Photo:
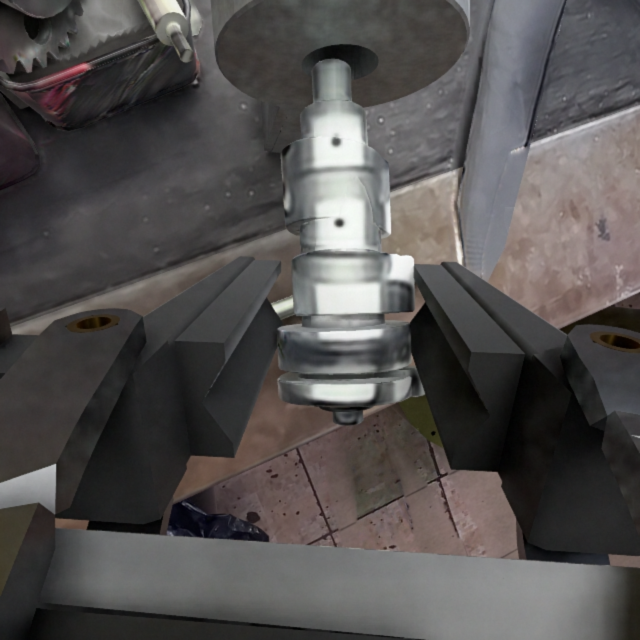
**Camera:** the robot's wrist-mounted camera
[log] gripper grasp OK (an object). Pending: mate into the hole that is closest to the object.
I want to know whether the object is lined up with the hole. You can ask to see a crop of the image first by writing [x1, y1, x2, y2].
[200, 0, 500, 300]
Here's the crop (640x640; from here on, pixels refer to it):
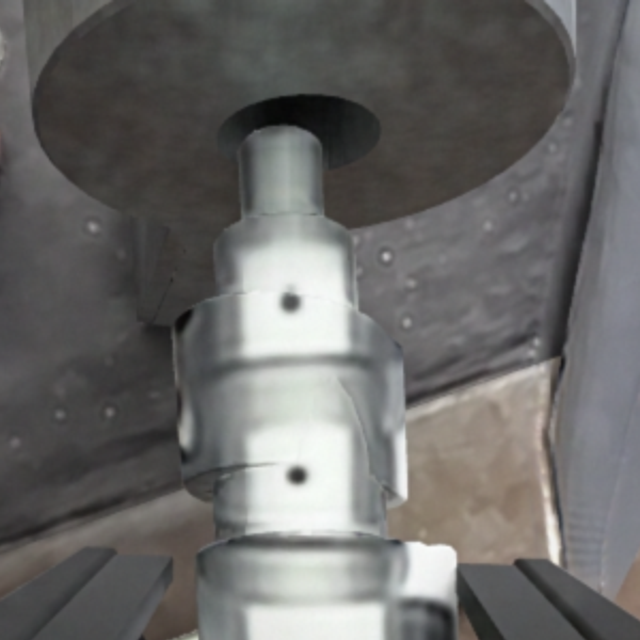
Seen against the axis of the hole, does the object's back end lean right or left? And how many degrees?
0°
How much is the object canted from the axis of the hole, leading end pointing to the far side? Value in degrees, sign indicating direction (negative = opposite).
4
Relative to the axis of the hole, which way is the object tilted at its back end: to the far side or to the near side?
Near side
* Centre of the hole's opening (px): (298, 138)
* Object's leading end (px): (279, 147)
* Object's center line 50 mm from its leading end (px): (295, 565)
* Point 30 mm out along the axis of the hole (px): (308, 400)
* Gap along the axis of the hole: 0.5 mm
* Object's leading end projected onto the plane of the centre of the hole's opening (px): (279, 143)
